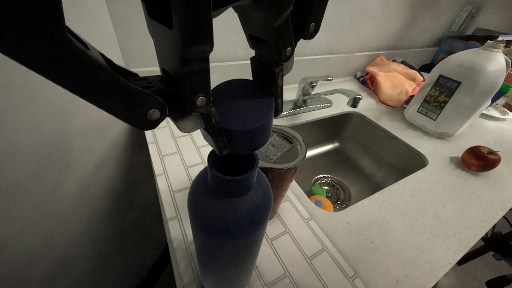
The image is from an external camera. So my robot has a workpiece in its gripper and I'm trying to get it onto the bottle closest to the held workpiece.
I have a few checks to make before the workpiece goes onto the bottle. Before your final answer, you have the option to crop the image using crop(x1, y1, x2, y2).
crop(160, 70, 290, 200)
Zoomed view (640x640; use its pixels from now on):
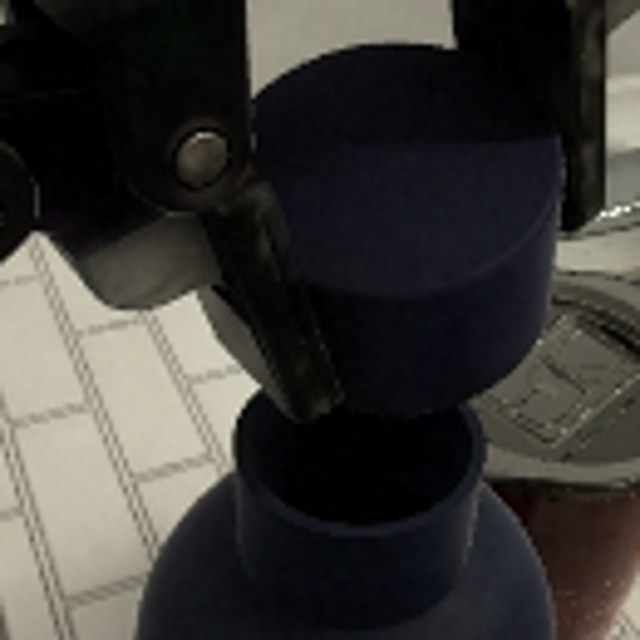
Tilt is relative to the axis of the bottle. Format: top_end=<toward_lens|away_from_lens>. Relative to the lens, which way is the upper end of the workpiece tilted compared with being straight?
top_end=toward_lens
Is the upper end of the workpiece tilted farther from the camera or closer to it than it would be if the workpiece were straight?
closer
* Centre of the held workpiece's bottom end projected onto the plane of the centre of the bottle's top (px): (396, 377)
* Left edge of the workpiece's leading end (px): (257, 288)
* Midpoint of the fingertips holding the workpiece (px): (420, 287)
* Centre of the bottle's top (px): (361, 437)
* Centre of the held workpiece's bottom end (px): (404, 289)
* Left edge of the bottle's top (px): (232, 429)
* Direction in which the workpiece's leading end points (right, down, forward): [0.00, 0.53, 0.85]
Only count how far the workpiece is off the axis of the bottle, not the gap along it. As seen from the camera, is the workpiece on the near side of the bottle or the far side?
far
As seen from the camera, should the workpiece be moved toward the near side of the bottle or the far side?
near
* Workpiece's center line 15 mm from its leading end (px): (397, 222)
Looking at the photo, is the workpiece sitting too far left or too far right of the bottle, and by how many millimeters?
Too far right, 4.6 mm
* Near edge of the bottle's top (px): (352, 537)
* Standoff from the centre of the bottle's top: 17.1 mm
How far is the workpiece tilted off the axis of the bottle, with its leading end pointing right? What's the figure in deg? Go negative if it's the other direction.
7
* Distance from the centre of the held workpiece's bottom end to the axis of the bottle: 14.3 mm
